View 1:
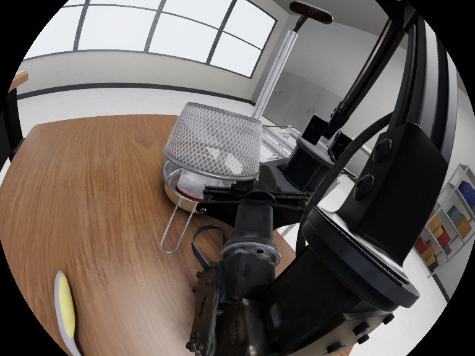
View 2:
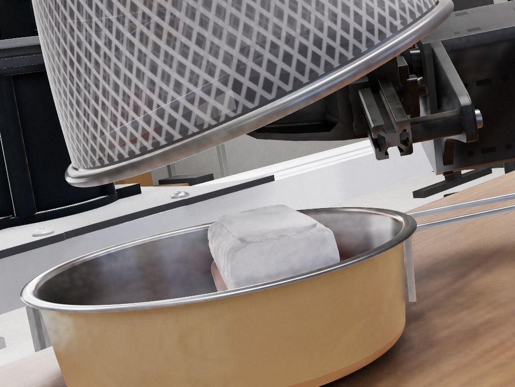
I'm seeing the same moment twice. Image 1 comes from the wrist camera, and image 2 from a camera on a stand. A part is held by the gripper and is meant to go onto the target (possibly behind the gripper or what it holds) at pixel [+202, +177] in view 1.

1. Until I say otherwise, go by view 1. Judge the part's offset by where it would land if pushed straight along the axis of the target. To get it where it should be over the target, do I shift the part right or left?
left

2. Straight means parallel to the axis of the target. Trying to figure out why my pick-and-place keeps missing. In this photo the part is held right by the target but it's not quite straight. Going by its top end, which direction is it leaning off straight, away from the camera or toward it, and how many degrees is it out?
Away from the camera, 15°

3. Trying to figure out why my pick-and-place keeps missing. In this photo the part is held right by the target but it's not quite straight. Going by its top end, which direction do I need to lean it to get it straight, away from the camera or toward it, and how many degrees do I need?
Toward the camera, 15°

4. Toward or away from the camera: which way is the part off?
Toward the camera

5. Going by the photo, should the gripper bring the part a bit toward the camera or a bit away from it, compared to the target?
A bit away from the camera, 4.2 mm.

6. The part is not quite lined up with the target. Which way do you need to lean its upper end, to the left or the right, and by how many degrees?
To the right, 4°

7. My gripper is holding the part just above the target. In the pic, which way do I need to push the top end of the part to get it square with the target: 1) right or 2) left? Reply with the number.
1

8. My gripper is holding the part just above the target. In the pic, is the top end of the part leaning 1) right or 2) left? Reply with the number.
2
